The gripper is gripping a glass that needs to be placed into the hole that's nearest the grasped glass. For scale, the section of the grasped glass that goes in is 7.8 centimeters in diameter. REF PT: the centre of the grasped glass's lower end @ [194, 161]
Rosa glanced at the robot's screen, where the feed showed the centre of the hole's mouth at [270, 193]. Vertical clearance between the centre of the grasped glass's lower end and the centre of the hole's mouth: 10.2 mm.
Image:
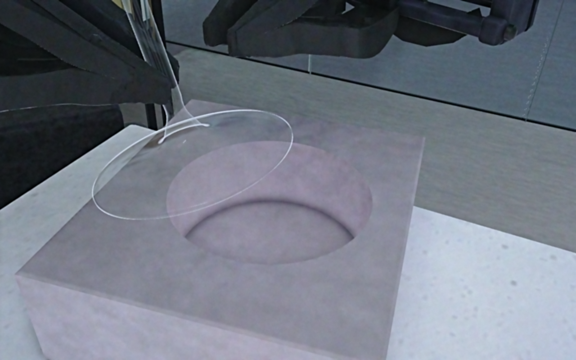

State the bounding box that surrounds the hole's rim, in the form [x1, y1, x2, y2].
[166, 141, 372, 264]
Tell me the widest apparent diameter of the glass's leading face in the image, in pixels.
209
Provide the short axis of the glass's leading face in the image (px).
88
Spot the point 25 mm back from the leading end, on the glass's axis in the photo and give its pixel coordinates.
[171, 101]
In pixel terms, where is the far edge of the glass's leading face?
[200, 120]
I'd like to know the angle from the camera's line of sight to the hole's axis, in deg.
53.7
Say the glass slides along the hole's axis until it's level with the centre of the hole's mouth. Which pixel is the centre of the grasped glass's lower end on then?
[196, 182]
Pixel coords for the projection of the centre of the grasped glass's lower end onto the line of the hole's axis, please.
[270, 171]
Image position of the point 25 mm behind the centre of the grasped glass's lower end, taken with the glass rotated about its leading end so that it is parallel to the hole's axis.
[189, 102]
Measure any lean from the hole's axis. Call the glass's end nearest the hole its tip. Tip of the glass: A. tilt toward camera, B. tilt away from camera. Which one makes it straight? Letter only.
B
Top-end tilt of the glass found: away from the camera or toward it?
The top end is tilted 5.7° away from the camera.
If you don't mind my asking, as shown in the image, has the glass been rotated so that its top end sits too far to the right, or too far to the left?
Its top end sits 14.6° too far to the left.
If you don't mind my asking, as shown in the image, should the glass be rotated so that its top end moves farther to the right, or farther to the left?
Its top end should move 14.6° farther to the right.
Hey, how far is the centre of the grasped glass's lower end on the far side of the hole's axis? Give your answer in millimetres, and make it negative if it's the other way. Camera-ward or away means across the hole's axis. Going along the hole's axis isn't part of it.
9.0
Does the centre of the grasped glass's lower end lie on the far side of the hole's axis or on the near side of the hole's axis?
Far side
